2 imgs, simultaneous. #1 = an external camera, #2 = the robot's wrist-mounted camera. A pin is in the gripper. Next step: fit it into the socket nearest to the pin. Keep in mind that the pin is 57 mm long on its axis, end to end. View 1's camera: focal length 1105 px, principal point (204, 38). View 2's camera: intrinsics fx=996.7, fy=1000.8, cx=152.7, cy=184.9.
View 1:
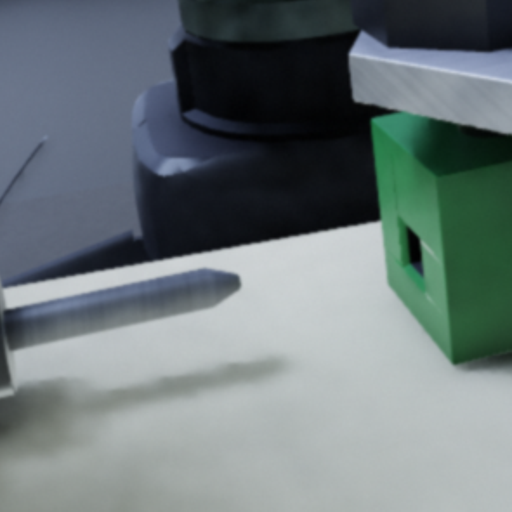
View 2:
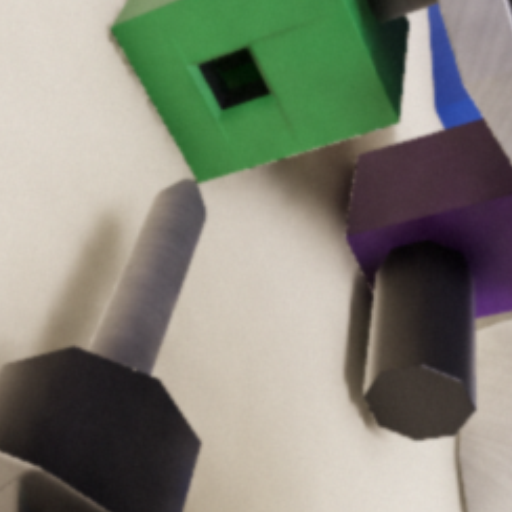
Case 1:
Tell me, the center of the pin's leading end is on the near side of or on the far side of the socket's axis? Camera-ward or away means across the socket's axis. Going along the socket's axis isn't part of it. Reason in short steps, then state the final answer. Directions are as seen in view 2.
View 2: leading end at (188, 185), socket at (232, 82)
View 1: leading end at (240, 281), socket at (413, 253)
Let g be the gap along the axis, d the offset away from view 2's camera, and s the offset to the right in view 2
s ≈ -0.3 mm
In view 2 it looks 10.2 mm out along the axis: 0.51 g + 0.86 d = 10.2
In view 1 it looks 21.7 mm out along the axis: 0.96 g - 0.08 d - 0.28 s = 21.7
Solving: g = 22.4 mm, d = -1.4 mm
Final answer: near side
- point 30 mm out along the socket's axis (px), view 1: (184, 305)
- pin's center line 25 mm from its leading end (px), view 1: (41, 323)
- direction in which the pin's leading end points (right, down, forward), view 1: [0.97, -0.17, 0.14]
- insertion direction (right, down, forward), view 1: [0.97, -0.18, 0.15]
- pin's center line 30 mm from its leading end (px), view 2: (90, 434)
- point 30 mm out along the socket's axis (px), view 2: (167, 249)
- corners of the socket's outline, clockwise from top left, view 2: (195, 68), (245, 48), (270, 95), (220, 113)
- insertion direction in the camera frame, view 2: [0.25, -0.56, 0.79]
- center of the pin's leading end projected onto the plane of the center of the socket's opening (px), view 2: (234, 69)
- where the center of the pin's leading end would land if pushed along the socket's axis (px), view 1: (408, 243)
